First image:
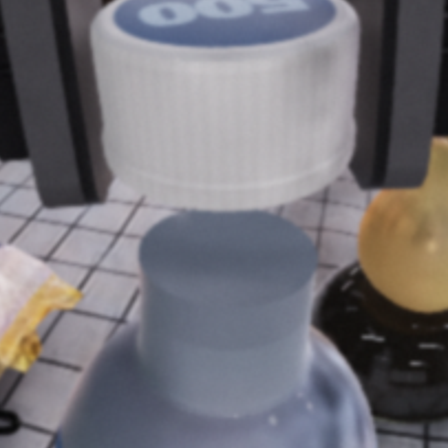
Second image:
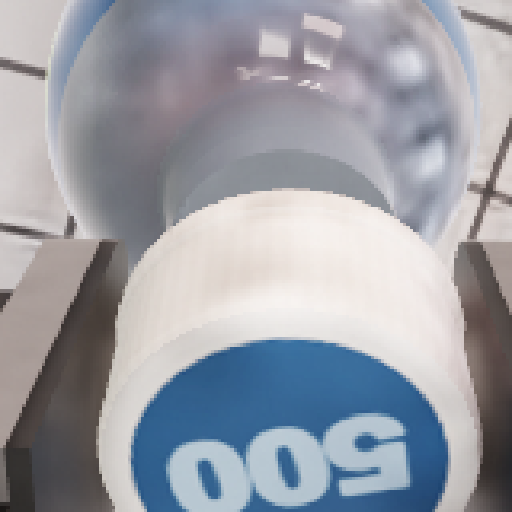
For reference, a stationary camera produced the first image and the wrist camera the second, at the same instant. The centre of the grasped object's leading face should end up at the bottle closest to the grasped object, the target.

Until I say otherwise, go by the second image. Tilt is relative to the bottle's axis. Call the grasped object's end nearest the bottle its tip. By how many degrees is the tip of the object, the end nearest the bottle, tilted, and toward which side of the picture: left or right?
4.7° to the right
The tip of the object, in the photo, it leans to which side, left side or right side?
right
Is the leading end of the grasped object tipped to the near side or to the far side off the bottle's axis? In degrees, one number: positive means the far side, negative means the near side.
-6.8
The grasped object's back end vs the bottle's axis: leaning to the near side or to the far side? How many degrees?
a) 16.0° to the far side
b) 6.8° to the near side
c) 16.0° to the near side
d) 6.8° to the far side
d
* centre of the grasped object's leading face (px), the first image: [228, 136]
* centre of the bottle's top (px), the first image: [228, 250]
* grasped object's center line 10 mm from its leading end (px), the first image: [226, 63]
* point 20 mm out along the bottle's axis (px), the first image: [234, 115]
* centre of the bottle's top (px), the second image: [285, 262]
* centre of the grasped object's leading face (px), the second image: [290, 338]
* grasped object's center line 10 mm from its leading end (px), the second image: [289, 408]
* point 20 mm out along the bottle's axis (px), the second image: [298, 356]
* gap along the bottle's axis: 17.1 mm
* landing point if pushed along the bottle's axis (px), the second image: [279, 259]
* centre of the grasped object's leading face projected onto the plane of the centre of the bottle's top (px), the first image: [224, 249]
